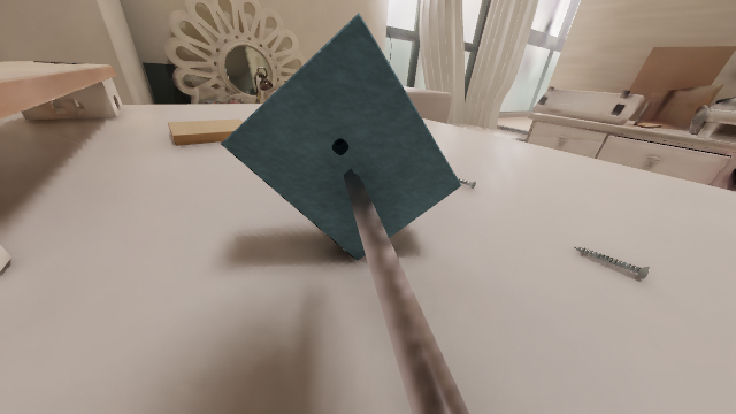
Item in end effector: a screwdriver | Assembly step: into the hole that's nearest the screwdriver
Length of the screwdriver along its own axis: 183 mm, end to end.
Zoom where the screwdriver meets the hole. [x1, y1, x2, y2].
[280, 90, 410, 220]
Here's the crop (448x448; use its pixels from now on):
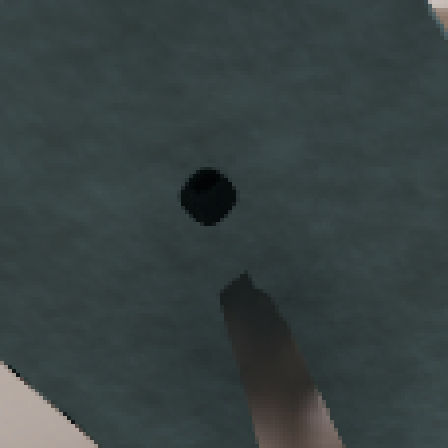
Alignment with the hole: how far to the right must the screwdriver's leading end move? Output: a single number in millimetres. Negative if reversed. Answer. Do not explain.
-1
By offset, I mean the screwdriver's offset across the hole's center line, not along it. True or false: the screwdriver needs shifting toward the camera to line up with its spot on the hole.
True
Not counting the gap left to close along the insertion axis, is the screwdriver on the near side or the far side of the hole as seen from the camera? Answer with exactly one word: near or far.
far
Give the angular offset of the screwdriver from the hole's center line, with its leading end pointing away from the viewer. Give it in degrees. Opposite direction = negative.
1
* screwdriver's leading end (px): (239, 280)
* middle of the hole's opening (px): (208, 197)
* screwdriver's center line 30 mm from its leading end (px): (298, 441)
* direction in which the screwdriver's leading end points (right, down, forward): [-0.19, -0.47, 0.86]
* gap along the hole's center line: 12 mm
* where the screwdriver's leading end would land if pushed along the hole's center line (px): (226, 239)
